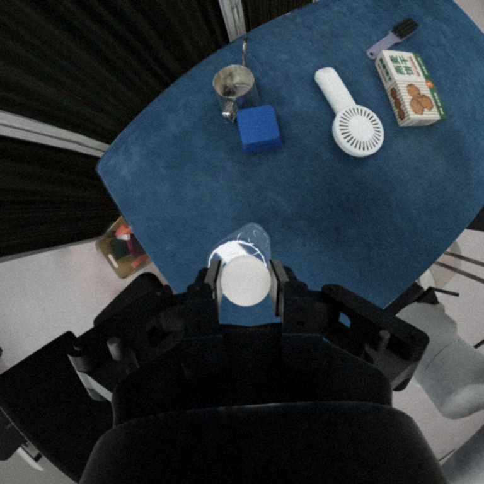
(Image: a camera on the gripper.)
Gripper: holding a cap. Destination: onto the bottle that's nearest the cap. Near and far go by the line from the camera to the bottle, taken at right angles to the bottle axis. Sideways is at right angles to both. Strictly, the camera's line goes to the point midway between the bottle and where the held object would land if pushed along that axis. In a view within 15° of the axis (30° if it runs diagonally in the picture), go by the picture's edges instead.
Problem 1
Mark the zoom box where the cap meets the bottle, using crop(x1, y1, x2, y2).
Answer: crop(190, 200, 310, 320)
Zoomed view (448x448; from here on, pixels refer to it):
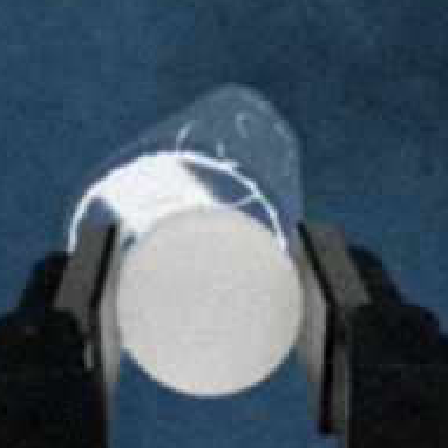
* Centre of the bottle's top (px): (171, 273)
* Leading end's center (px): (206, 293)
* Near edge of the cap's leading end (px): (241, 212)
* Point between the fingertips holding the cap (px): (207, 288)
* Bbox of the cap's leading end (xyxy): [118, 205, 294, 379]
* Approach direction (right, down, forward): [0.12, -0.14, 0.98]
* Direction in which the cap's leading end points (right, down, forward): [-0.02, 0.00, 1.00]
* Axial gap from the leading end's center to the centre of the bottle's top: 32.0 mm
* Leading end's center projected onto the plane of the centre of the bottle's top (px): (222, 250)
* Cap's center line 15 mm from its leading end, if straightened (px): (197, 319)

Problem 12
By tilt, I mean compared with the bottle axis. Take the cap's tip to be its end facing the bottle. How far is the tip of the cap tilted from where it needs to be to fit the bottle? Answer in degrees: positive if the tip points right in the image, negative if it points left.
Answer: -4°

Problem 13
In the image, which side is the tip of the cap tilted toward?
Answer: Left

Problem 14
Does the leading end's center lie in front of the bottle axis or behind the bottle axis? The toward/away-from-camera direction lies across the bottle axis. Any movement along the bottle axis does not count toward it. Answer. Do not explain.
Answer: In front

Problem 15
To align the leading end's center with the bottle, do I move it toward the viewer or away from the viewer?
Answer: Away

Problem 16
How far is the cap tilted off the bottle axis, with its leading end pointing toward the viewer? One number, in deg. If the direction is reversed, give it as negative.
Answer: -11

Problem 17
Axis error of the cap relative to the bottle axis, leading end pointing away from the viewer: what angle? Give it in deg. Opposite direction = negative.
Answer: 11
